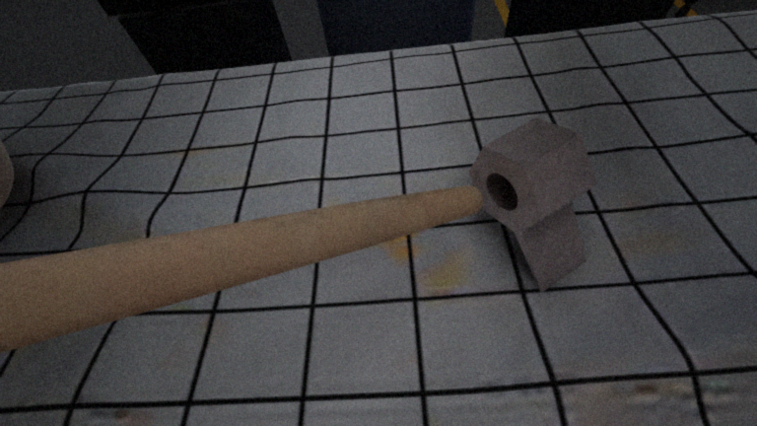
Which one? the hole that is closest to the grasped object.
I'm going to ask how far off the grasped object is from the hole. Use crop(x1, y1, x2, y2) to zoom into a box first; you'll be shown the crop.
crop(360, 120, 520, 280)
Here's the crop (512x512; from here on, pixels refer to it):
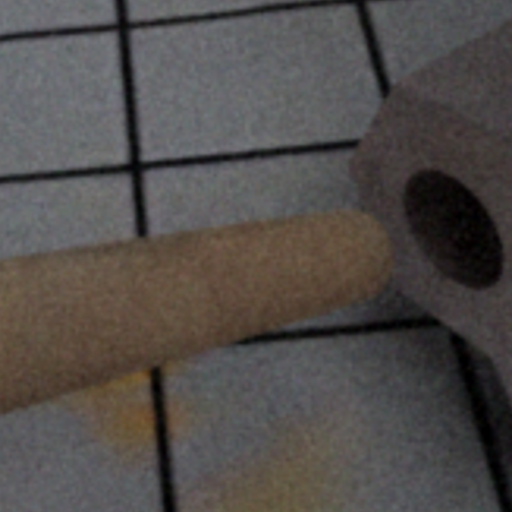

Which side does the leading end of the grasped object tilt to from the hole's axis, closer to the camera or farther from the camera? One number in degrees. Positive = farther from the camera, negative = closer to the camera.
26

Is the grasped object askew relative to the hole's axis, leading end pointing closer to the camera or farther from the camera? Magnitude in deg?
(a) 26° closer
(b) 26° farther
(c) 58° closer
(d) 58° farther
b

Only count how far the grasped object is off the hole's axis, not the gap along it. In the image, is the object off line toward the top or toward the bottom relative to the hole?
Toward the top

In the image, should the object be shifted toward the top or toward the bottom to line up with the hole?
Toward the bottom

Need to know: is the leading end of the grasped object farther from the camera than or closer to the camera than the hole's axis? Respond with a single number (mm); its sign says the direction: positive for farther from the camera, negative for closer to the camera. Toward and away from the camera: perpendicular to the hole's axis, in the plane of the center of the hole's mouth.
-2.9

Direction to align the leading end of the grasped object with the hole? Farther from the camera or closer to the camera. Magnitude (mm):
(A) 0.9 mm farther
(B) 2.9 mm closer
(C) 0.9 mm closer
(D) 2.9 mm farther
D

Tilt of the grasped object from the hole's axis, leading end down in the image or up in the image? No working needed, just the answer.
down

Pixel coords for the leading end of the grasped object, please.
[357, 254]

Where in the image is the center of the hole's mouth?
[451, 230]

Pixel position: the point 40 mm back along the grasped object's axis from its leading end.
[112, 308]

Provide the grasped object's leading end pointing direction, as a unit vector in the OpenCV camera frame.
[0.79, -0.16, 0.60]

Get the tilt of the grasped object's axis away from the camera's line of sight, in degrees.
37°

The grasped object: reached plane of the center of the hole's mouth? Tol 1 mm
no

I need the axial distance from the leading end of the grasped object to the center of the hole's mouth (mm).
14.5 mm

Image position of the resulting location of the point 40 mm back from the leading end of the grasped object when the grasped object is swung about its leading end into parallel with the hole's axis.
[81, 415]

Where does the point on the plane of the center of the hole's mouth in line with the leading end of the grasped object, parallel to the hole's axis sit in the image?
[448, 201]

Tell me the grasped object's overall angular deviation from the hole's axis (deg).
28°
